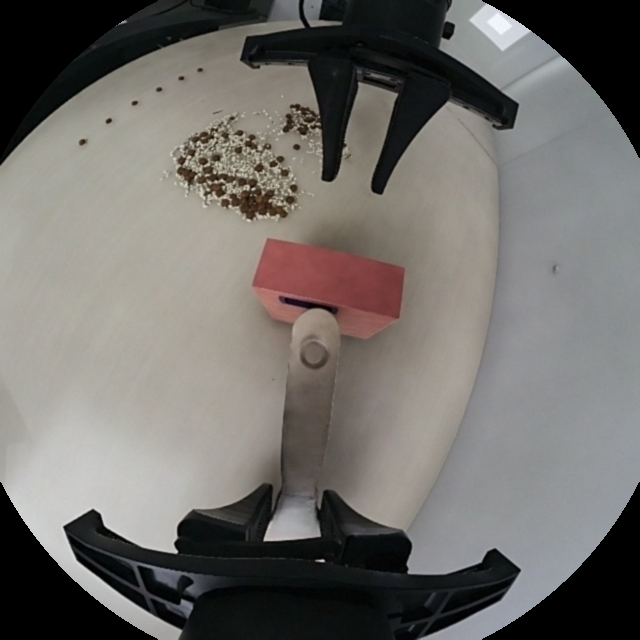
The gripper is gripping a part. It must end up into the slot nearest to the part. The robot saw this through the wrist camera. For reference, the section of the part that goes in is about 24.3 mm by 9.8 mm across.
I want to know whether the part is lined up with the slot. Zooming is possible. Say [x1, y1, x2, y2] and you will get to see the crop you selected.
[190, 260, 450, 520]
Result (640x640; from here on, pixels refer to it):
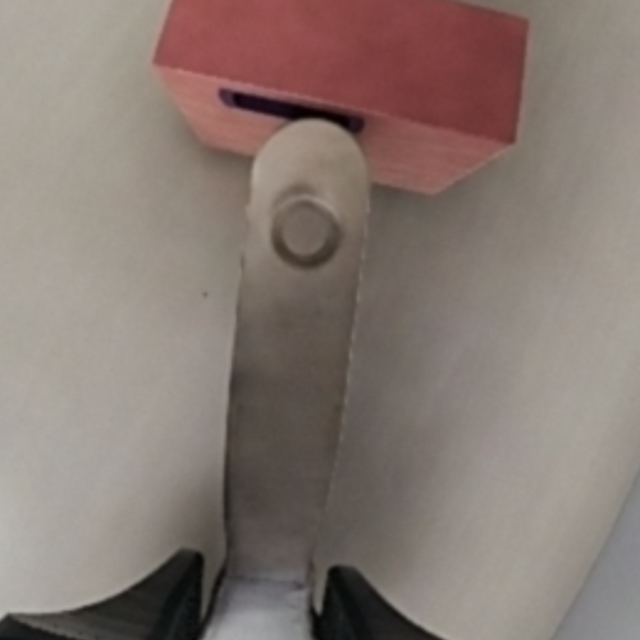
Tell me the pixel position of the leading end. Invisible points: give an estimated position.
[317, 119]
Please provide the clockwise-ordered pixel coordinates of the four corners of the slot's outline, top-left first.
[230, 91], [351, 117], [346, 130], [235, 106]
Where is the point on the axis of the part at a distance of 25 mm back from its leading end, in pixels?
[304, 240]
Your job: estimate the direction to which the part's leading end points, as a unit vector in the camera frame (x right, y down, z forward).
[0.11, -0.99, 0.12]
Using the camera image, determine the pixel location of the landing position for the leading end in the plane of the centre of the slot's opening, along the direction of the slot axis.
[320, 107]
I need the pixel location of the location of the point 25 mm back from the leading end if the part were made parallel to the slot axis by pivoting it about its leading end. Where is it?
[291, 238]
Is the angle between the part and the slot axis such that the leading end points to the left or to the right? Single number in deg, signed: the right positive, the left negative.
-6.2
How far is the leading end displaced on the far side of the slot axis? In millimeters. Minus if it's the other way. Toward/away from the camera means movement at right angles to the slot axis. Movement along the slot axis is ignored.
-8.4
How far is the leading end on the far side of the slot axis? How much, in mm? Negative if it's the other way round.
-8.4
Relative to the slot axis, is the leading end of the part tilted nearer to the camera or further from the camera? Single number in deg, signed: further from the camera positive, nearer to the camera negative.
-5.4
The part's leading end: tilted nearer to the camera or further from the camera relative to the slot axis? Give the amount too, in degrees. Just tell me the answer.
nearer, 5.4 degrees
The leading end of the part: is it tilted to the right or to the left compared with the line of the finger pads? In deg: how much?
left, 0.9 degrees
